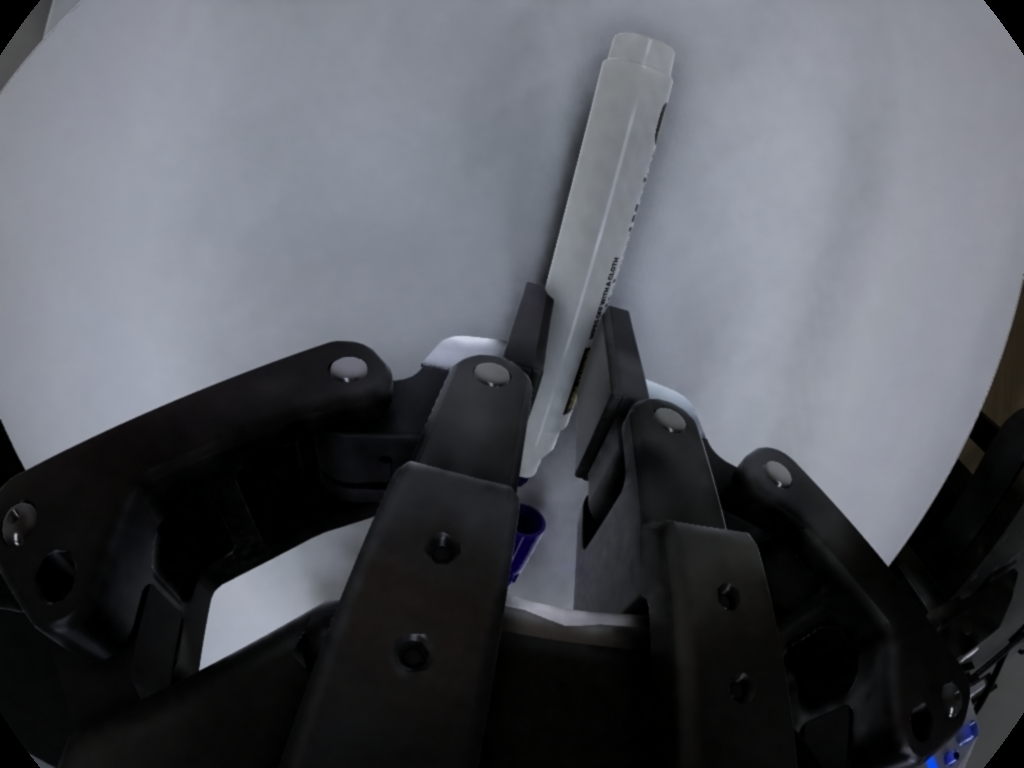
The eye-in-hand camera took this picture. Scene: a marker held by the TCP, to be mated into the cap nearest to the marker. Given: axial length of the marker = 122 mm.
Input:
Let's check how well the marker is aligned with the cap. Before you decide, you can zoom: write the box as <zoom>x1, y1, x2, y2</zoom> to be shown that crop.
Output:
<zoom>400, 400, 560, 560</zoom>
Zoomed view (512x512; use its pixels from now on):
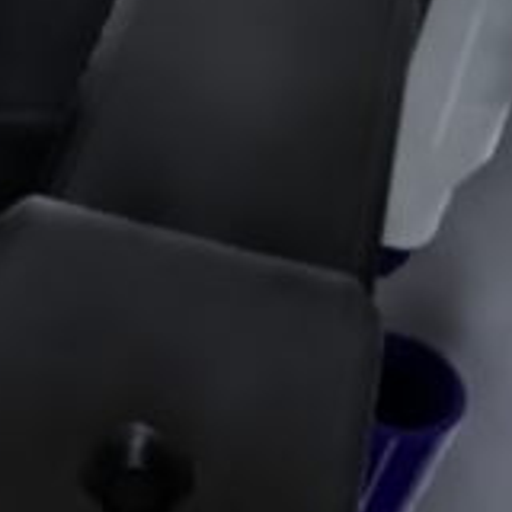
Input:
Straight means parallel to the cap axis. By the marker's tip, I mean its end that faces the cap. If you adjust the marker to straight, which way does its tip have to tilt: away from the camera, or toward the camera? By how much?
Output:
Toward the camera, 5 degrees
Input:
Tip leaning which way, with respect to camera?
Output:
Away from the camera.
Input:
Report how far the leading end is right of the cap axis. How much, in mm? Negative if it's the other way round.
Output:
-5.9
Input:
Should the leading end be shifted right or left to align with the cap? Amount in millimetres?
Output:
5.9 mm right
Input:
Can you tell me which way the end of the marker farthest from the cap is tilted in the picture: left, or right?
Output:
Left
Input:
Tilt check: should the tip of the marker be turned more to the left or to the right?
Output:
left
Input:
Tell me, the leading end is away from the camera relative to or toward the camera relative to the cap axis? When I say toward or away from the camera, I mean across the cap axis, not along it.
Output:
Toward
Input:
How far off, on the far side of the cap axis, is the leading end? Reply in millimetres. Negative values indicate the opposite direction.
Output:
-3.9
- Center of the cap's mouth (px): (397, 382)
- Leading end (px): (380, 273)
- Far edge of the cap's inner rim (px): (412, 343)
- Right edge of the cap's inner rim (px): (454, 405)
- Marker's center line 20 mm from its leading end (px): (428, 121)
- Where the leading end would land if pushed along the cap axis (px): (335, 384)
